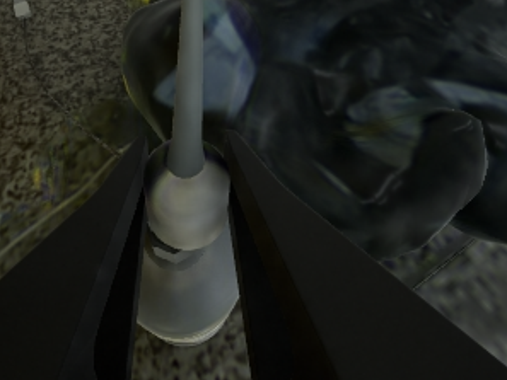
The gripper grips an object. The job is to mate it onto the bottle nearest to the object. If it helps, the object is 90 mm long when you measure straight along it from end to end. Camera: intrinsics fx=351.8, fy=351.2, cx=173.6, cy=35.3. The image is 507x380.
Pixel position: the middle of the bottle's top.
(172,220)

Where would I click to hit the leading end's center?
(187,207)

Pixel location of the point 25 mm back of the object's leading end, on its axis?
(185,157)

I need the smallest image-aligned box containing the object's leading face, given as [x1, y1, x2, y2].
[147, 172, 227, 250]

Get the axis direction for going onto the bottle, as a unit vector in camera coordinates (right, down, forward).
[0.05, 0.68, 0.73]

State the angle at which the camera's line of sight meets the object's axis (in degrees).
30

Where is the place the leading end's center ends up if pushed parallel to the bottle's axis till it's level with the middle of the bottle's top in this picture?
(187,218)

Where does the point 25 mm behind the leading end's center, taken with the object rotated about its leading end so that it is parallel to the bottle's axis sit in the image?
(185,177)

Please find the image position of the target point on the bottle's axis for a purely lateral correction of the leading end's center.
(171,209)

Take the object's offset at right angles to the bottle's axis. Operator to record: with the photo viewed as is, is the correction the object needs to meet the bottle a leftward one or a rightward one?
Leftward

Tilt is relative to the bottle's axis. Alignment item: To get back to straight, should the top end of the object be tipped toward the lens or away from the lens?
The top end should be tipped 13° toward the lens.

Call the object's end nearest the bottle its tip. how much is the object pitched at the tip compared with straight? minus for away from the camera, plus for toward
+13°

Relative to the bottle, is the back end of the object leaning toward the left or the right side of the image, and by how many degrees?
Toward the right side, 2 degrees

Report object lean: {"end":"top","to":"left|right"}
{"end":"top","to":"right"}
